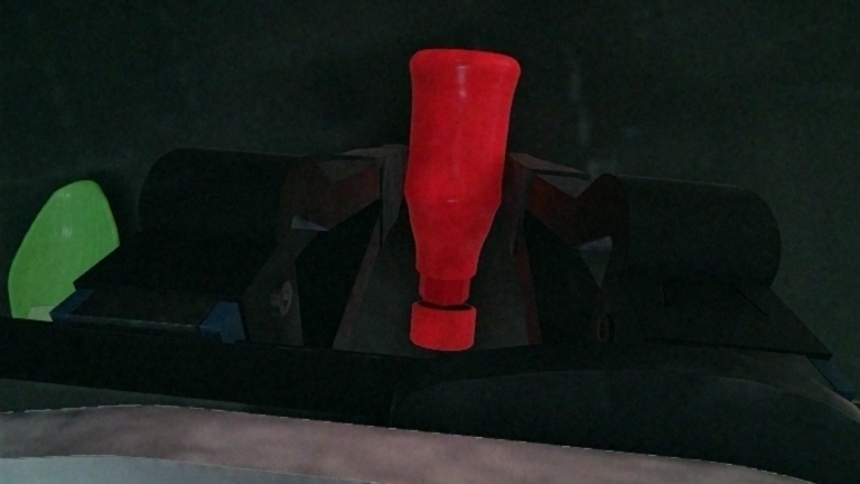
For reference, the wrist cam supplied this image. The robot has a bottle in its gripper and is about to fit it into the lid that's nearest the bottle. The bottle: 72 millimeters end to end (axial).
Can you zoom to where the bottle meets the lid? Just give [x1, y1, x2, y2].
[330, 150, 550, 370]
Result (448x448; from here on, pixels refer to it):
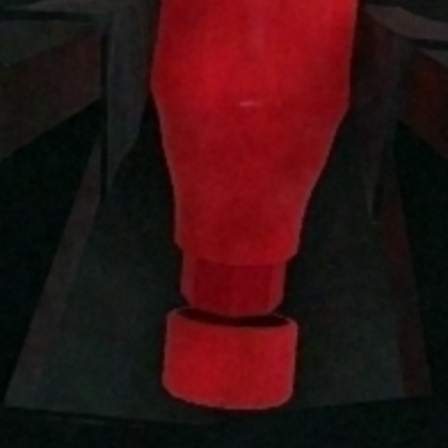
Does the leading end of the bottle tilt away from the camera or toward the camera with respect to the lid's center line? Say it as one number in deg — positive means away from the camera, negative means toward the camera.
15
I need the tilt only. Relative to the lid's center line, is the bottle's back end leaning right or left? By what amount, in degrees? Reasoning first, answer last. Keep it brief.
Leading end at (231, 296)
30 mm back along its center line: (248, 109)
If it were straight, that would be at (246, 105)
The difference has a component of 2.2 px right
At about 6.61 px/mm, that's 2.2 / 6.61 = 0.3 mm
Its back end leans asin(0.3 / 30) = 1° that way, so its leading end points left
So: right, 1 deg
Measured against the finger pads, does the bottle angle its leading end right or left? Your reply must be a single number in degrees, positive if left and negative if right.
1
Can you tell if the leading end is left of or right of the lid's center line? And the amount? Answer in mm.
left, 0.5 mm
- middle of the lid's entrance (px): (232, 316)
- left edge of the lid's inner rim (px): (177, 311)
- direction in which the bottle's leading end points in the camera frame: [-0.08, 0.95, 0.29]
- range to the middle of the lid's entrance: 14.8 cm
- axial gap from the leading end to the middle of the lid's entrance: 3.1 mm
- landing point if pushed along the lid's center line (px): (229, 316)
